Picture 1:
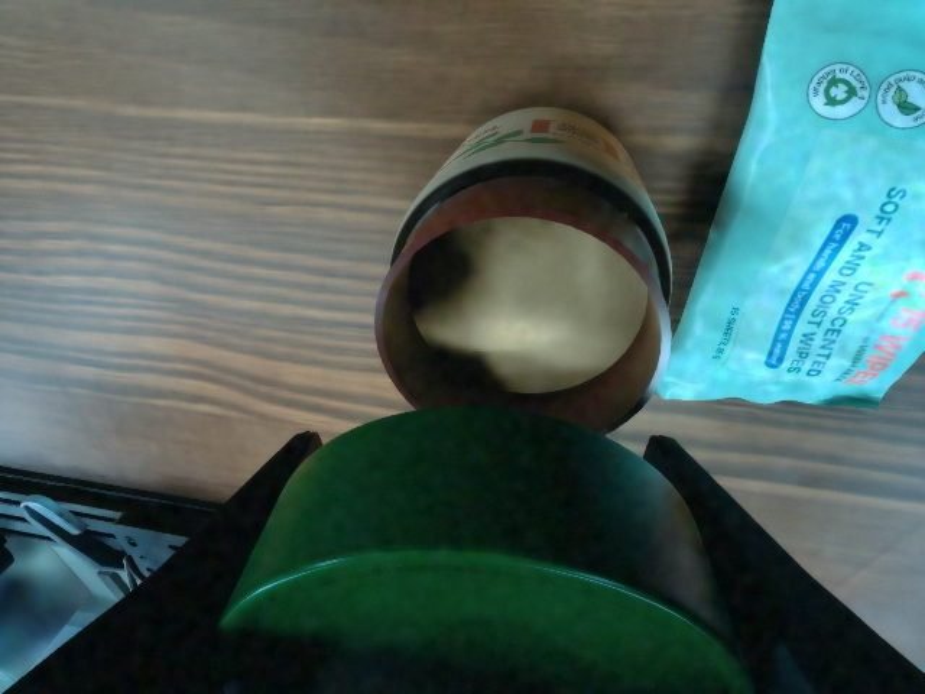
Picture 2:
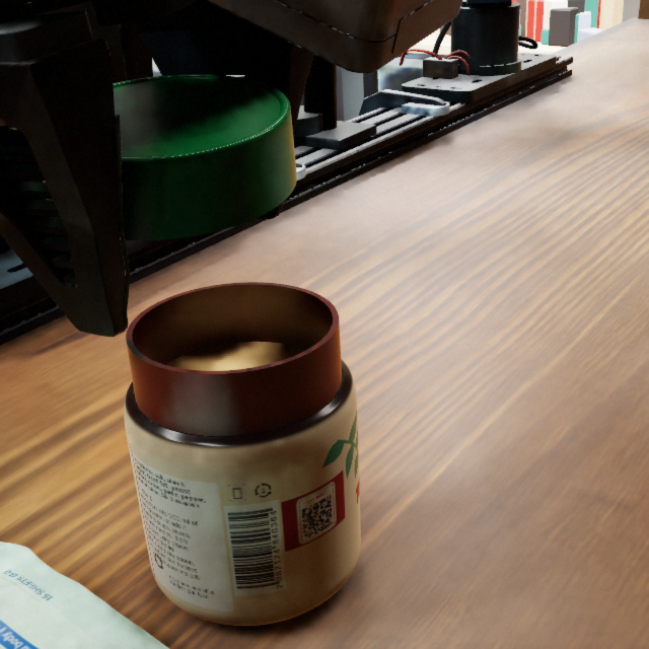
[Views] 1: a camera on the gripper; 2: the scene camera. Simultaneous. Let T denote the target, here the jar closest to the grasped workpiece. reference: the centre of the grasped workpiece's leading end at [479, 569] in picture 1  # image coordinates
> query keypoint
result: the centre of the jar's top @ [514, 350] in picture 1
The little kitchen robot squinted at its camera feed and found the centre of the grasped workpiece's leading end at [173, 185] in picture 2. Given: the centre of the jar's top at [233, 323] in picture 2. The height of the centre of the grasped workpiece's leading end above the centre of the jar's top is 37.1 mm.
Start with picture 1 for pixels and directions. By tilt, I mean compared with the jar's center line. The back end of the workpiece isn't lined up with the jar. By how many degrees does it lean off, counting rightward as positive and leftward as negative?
+5°

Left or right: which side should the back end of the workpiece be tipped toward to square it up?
Left

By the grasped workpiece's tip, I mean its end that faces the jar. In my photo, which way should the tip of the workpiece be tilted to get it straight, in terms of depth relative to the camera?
Toward the camera

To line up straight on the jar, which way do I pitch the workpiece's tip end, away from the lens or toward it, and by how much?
Toward the lens, 4°

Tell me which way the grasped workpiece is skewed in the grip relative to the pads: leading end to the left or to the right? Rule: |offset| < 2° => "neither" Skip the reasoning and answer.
Right

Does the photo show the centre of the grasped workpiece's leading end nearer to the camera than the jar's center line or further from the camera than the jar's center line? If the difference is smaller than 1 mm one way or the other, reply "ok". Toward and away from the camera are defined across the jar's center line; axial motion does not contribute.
Further

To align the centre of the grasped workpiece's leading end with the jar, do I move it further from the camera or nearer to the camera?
Nearer

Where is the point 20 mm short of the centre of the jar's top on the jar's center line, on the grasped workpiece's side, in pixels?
[502, 418]

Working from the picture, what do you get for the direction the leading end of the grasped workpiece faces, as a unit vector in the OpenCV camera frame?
[0.09, -0.52, 0.85]

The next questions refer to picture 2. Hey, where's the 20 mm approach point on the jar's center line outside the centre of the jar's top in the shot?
[226, 255]

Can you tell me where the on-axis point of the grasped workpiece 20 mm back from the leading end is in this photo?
[163, 113]

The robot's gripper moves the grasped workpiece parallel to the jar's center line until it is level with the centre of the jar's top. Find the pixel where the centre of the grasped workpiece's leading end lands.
[188, 309]

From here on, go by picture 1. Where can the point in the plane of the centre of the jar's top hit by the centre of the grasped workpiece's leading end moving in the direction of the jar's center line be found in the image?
[505, 413]

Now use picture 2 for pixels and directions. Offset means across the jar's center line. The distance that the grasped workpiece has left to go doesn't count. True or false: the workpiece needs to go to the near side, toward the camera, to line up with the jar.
True

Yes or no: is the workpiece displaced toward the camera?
No
